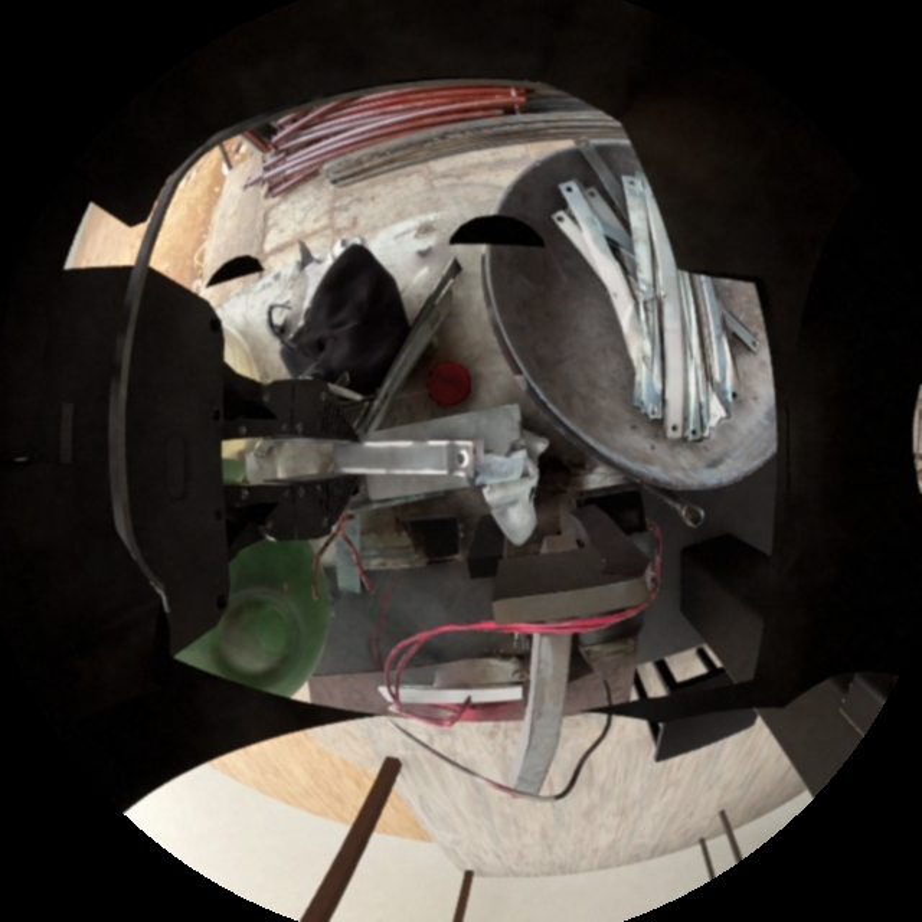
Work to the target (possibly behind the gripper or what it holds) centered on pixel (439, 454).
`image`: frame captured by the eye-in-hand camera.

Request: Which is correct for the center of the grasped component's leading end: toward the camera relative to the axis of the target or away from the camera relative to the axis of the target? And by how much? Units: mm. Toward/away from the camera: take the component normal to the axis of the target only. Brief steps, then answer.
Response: Leading end at [419, 451], target at [439, 454]
Gap along the axis ≈ 8.7 mm
Pushed straight on, it lands at [422, 450]
Its miss has a component of 15.2 px away from the camera
Scale that way ≈ 1.29 px/mm
Offset = 15.2 / 1.29 = 11.8 mm
Answer: Away, 11.8 mm

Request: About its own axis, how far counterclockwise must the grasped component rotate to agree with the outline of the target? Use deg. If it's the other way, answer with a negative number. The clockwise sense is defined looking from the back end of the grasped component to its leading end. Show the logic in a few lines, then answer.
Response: Across its leading end, its midline runs from [419, 438] to [419, 464]
Matched to the target, that would run from [416, 439] to [421, 464]
So it's rolled about 9° clockwise
Answer: 9

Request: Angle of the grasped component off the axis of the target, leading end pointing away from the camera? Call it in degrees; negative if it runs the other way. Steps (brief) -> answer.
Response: Leading end at [419, 451]
50 mm back along its center line: [406, 457]
If it were straight, that would be at [394, 456]
The difference has a component of 11.1 px toward the camera
At about 1.6 px/mm, that's 11.1 / 1.6 = 6.9 mm
Its back end leans asin(6.9 / 50) = 8° that way, so its leading end points away from the camera
Answer: 8
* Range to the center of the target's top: 25.1 cm
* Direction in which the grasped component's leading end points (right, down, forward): [0.03, -0.09, 1.00]
